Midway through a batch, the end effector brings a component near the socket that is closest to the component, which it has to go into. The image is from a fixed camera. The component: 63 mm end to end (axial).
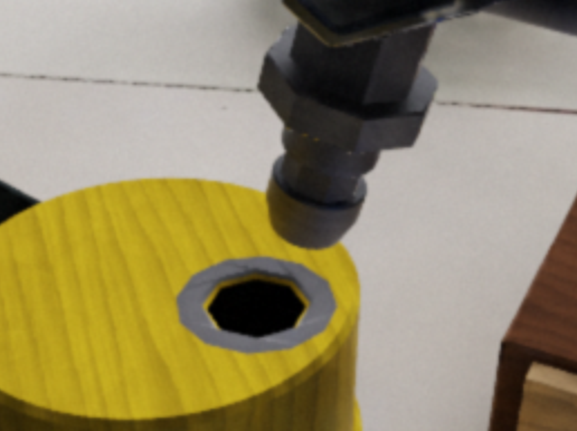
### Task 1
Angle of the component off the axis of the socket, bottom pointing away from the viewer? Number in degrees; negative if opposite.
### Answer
6

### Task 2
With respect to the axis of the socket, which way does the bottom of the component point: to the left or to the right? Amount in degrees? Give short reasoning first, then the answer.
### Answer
Bottom at (305, 226)
20 mm back along its center line: (345, 96)
If it were straight, that would be at (307, 83)
The difference has a component of 37.0 px to the right
At about 8.6 px/mm, that's 37.0 / 8.6 = 4.3 mm
Its tail end leans asin(4.3 / 20) = 12° that way, so its bottom points to the left
Answer: Left, 12°

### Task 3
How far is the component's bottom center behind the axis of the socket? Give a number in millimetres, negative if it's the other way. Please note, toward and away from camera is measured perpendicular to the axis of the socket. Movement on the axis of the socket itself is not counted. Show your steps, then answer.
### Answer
Bottom at (305, 226), socket at (256, 301)
Gap along the axis ≈ 16.7 mm
Pushed straight in, it lands at (303, 328)
Its miss has a component of 27.0 px toward the viewer
Scale that way ≈ 4.5 px/mm
Offset = 27.0 / 4.5 = 6.0 mm
Answer: -6.0

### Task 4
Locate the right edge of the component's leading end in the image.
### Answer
(344, 232)

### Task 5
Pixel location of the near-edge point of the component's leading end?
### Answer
(305, 252)

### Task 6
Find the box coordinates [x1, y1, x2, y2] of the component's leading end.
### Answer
[265, 199, 344, 253]

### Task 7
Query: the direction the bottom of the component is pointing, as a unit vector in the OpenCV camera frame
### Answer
[-0.22, 0.77, 0.60]

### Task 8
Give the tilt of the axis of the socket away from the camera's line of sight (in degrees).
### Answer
53°

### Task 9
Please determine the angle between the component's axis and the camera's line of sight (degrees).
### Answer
52°
